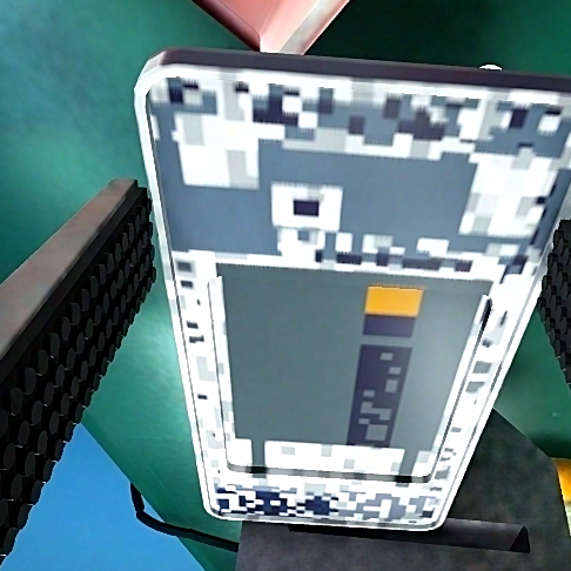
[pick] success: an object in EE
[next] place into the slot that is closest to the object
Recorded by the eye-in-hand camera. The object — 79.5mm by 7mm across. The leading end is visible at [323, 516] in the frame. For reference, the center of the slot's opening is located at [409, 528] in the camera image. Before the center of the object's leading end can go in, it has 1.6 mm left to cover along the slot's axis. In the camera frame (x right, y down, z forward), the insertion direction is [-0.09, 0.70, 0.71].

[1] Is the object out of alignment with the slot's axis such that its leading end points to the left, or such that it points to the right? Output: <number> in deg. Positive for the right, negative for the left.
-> 1
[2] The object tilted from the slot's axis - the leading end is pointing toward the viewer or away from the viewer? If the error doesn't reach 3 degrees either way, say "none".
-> away
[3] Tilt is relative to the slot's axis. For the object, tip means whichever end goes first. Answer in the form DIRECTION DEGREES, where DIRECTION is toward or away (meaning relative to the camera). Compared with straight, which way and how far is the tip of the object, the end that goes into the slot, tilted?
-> away 4
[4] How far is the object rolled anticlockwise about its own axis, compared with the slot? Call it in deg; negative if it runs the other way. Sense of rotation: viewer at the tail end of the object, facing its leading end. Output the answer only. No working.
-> 1
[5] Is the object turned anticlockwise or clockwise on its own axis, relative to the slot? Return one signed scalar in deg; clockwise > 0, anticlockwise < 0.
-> -1
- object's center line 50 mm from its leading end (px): [332, 440]
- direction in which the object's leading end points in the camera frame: [-0.06, 0.64, 0.76]
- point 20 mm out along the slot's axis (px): [420, 497]
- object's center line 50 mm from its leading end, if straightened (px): [338, 430]
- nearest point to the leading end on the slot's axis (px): [410, 525]
